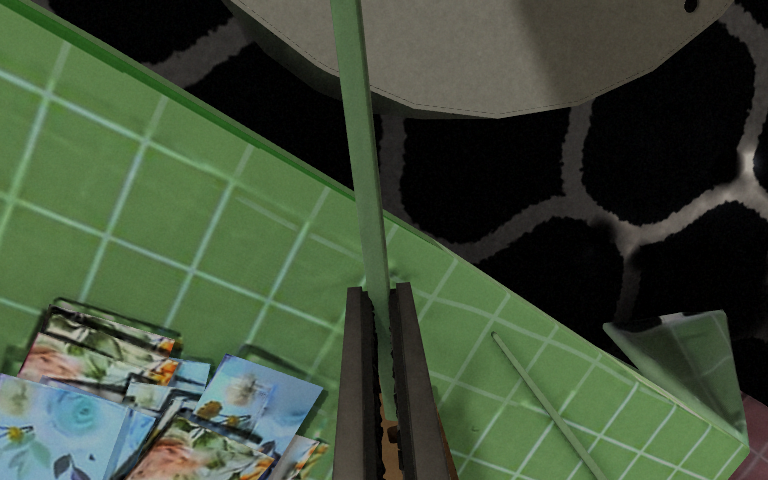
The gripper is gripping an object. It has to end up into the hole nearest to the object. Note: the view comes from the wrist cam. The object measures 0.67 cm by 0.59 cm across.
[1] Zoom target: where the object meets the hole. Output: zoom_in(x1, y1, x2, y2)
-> zoom_in(360, 370, 460, 470)
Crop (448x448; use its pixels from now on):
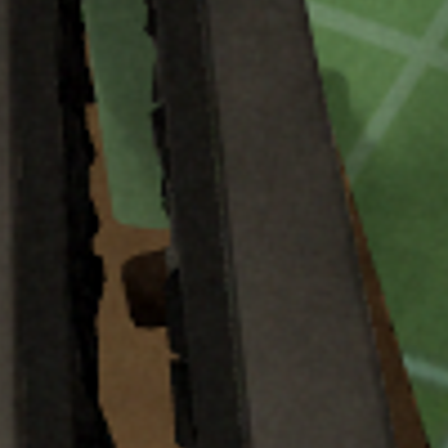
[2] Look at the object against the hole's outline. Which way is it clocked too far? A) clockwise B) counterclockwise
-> A
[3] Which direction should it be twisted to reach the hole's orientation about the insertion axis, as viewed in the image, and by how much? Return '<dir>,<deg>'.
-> counterclockwise,20
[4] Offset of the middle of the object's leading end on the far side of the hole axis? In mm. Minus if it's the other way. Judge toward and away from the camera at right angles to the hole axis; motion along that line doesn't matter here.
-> -2.8
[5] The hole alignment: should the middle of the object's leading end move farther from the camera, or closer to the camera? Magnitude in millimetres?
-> farther, 2.8 mm
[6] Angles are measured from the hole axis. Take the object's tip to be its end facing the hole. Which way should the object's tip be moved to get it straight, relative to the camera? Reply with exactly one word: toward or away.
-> away
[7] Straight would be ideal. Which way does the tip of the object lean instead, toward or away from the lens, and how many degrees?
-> Toward the lens, 2°
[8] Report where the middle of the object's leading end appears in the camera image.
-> (150, 199)
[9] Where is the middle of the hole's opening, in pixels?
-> (164, 287)
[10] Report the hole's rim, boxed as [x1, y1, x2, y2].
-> [121, 245, 207, 329]
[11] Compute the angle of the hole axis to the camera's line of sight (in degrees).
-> 19 deg
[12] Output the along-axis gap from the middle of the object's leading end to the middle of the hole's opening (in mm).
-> 31.2 mm
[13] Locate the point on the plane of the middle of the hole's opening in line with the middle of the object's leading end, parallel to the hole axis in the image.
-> (160, 315)
